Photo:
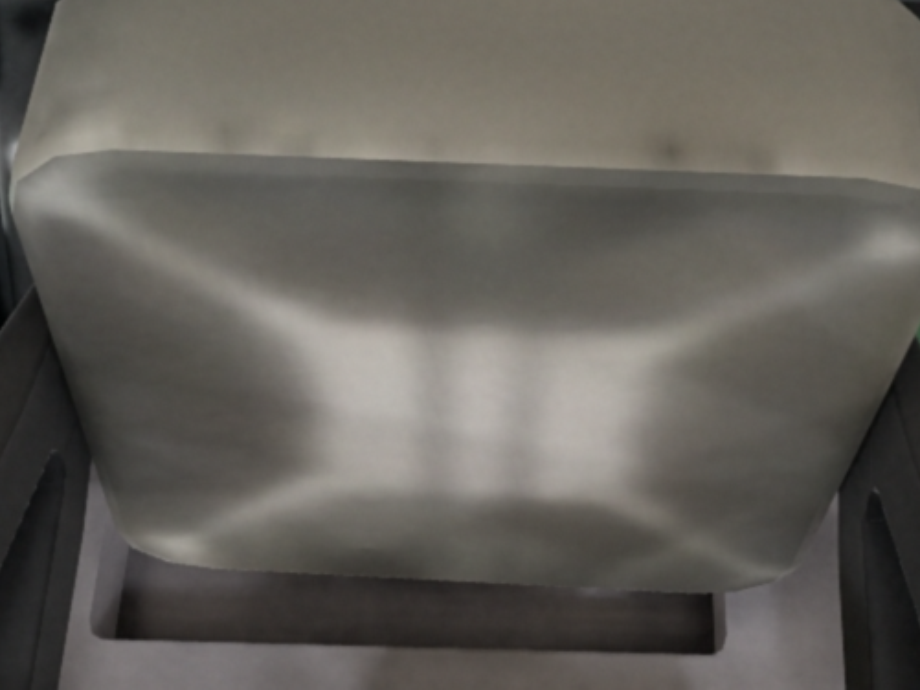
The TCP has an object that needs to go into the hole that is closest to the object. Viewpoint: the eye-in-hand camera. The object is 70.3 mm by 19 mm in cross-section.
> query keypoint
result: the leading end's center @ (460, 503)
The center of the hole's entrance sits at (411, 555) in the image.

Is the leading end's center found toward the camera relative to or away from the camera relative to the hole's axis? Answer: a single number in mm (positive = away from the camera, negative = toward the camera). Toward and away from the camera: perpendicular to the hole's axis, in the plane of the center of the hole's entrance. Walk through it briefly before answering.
Leading end at (460, 503), hole at (411, 555)
Gap along the axis ≈ 13.8 mm
Pushed straight in, it lands at (464, 544)
Its miss has a component of 2.3 px away from the camera
Scale that way ≈ 8.37 px/mm
Offset = 2.3 / 8.37 = 0.3 mm
=> 0.3
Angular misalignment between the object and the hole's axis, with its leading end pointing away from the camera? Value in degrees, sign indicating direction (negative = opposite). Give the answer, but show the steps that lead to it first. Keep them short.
If it were straight, the object would be seen about 20° from end-on
It's seen about 24° from end-on
Its back end leans 24 - 20 = 4° away from the camera, so its leading end points toward the camera
=> -4
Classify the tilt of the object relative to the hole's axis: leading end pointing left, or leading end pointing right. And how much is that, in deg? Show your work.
Leading end at (460, 503)
50 mm back along its center line: (475, 254)
If it were straight, that would be at (439, 293)
The difference has a component of 42.4 px right
At about 12.04 px/mm, that's 42.4 / 12.04 = 3.5 mm
Its back end leans asin(3.5 / 50) = 4° that way, so its leading end points left
=> left, 4 degrees
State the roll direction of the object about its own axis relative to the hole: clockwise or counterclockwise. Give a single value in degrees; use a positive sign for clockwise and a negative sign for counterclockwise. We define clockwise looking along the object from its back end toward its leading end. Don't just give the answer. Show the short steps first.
Across its leading end, its midline runs from (174, 488) to (744, 518)
Matched to the hole, that would run from (174, 490) to (744, 516)
So it's rolled about 0°
=> 0
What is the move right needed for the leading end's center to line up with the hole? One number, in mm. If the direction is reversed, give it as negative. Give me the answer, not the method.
-6.3
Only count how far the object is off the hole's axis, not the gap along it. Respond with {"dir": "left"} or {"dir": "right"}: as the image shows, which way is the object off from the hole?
{"dir": "right"}
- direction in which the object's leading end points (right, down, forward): [-0.05, 0.59, 0.80]
